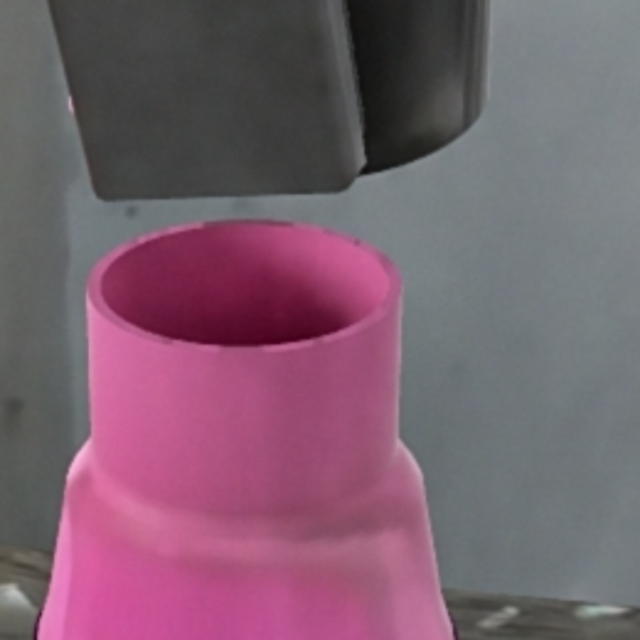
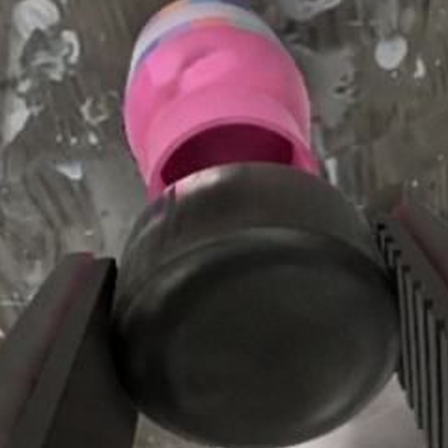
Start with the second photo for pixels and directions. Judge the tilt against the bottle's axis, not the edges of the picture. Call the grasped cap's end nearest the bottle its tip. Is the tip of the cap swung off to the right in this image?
Yes.
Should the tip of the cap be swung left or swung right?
It should be swung left.
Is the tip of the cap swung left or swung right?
It's swung right.
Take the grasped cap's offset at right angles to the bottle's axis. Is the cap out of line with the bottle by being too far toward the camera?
No
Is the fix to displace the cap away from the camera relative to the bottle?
No
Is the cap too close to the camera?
No.
